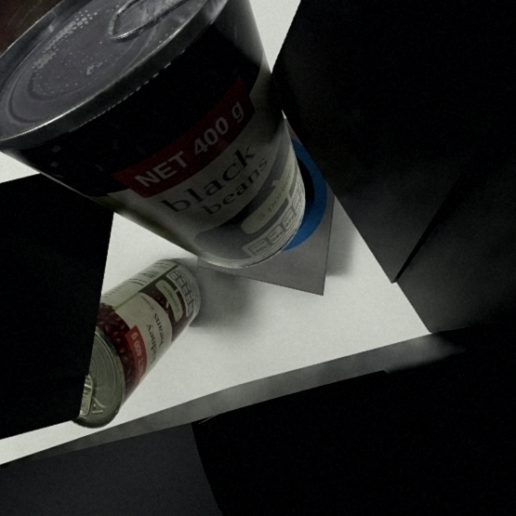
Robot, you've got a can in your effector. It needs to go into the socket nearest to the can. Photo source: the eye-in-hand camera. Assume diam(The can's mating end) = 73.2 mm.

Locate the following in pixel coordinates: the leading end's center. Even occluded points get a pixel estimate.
[241, 204]

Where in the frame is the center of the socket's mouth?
[263, 193]

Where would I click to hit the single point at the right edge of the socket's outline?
[314, 195]

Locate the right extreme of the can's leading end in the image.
[305, 204]

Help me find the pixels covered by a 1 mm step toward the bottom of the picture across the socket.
1.3

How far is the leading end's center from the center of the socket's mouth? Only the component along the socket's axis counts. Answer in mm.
Unclear when looking along the axis: roughly 47 to 68 mm. A side view would settle it.

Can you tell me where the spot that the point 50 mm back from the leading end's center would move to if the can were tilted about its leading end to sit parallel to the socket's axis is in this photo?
[203, 223]

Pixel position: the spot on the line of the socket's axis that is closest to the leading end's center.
[243, 204]

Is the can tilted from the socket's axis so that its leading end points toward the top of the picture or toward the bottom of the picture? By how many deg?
down, 33°

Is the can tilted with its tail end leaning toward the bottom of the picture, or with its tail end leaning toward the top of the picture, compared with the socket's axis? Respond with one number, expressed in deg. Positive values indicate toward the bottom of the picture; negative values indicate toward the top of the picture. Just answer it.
-33

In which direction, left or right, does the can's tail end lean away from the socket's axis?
left

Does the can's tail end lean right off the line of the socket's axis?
no
